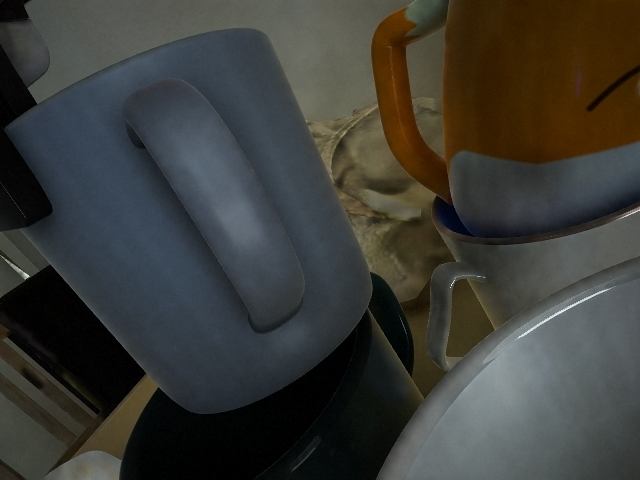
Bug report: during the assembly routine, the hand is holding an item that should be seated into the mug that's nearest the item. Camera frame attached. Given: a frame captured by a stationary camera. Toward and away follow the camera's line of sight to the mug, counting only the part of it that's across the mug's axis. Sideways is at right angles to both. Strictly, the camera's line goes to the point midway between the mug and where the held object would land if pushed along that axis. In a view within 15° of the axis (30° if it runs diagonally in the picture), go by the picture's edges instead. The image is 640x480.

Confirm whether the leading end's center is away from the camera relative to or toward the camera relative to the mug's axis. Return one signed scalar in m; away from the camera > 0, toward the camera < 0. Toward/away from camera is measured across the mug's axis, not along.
0.000
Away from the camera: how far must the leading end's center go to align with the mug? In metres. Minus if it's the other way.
0.000
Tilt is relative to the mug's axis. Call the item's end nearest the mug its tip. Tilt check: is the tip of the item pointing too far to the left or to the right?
left
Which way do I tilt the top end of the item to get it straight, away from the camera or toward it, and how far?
Toward the camera, 4 degrees
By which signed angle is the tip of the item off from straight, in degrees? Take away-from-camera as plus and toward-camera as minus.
-4°
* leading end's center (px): (275, 328)
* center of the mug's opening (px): (241, 372)
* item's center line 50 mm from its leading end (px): (200, 207)
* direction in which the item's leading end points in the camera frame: [0.46, 0.85, 0.26]
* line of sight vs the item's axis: 68°
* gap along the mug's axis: 0.004 m
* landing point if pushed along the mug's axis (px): (282, 337)
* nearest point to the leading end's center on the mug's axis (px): (234, 363)
